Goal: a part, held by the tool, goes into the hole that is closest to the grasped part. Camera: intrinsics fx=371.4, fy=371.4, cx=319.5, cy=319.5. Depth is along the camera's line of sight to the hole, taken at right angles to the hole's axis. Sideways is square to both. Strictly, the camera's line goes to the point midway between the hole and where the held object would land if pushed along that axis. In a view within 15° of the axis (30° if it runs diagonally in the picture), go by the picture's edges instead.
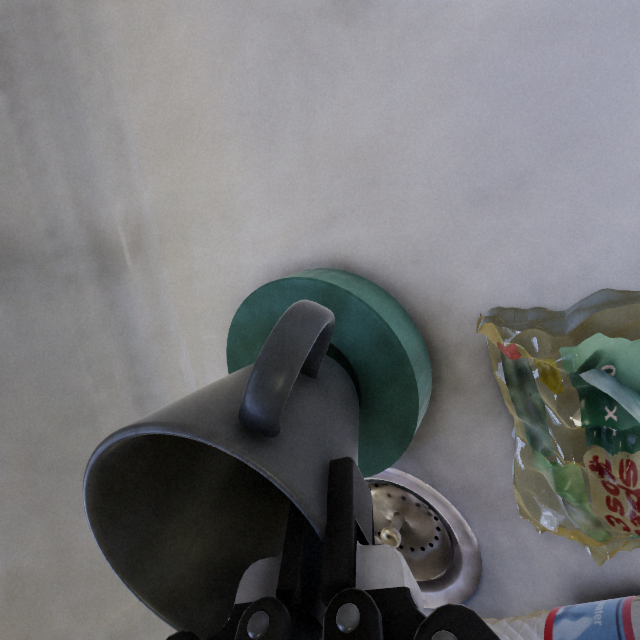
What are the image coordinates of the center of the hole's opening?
(309,385)
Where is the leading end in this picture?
(307,395)
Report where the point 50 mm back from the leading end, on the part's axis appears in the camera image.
(268,453)
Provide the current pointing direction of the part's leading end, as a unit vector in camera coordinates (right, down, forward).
[0.30, -0.31, 0.90]
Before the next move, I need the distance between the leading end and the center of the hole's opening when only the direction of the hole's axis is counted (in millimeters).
7.5 mm
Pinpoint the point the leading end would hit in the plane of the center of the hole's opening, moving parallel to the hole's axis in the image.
(314,389)
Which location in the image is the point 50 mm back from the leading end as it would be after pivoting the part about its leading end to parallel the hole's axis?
(249,448)
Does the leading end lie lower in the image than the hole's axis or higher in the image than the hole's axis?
lower
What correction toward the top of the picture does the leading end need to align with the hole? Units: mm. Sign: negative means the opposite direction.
+3.6
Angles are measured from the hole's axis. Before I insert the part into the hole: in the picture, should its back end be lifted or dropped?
Lifted
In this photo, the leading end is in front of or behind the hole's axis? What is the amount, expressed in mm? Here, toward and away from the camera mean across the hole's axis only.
in front, 0.6 mm
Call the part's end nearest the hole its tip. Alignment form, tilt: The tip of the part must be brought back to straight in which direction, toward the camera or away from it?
The tip must be brought back 7° toward the camera.
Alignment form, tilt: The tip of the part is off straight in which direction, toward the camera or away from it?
The tip is off straight by 7° away from the camera.
